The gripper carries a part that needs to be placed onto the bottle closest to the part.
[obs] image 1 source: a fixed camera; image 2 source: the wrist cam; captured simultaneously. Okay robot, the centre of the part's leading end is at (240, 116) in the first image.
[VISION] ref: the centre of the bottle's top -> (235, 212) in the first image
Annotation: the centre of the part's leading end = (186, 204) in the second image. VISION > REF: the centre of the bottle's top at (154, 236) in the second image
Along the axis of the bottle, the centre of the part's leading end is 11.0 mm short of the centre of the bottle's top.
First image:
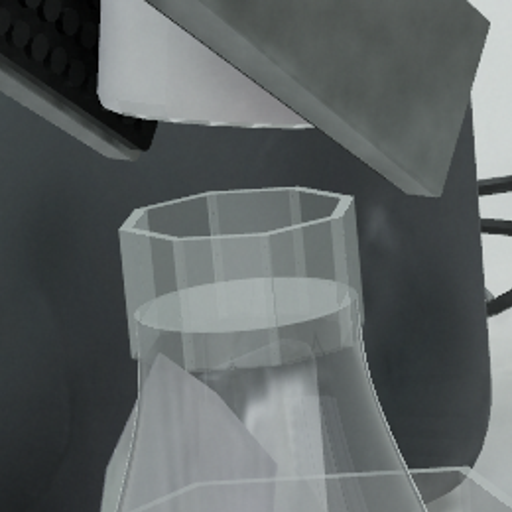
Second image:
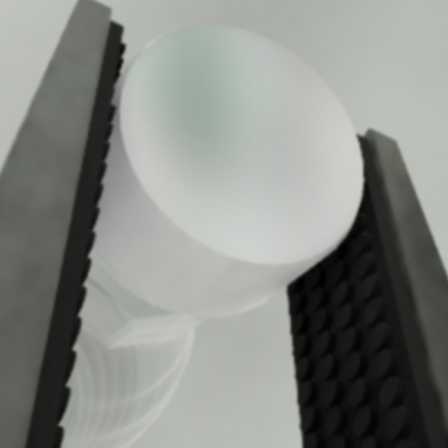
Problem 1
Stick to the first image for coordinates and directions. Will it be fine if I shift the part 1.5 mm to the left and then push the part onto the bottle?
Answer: No. Tilt the part's back end 8° to the left and 6° toward the viewer, pivoting on its leading end. Then make that move, and slide it straight on.

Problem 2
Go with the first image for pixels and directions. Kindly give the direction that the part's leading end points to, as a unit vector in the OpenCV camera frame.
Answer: [-0.05, 0.99, 0.14]

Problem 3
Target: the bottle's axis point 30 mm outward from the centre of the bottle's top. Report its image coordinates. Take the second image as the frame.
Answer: (228, 163)

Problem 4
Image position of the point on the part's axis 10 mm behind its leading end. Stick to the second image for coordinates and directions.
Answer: (217, 170)

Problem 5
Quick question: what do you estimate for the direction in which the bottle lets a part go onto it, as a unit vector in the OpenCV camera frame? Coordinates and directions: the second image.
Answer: [-0.33, 0.31, 0.89]

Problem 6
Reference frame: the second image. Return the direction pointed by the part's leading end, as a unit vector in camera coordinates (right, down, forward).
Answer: [-0.41, 0.42, 0.81]

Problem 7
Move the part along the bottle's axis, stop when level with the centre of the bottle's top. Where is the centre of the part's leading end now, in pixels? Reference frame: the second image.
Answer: (162, 228)

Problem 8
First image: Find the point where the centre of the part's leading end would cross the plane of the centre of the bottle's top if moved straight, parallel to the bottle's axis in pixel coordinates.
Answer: (248, 209)
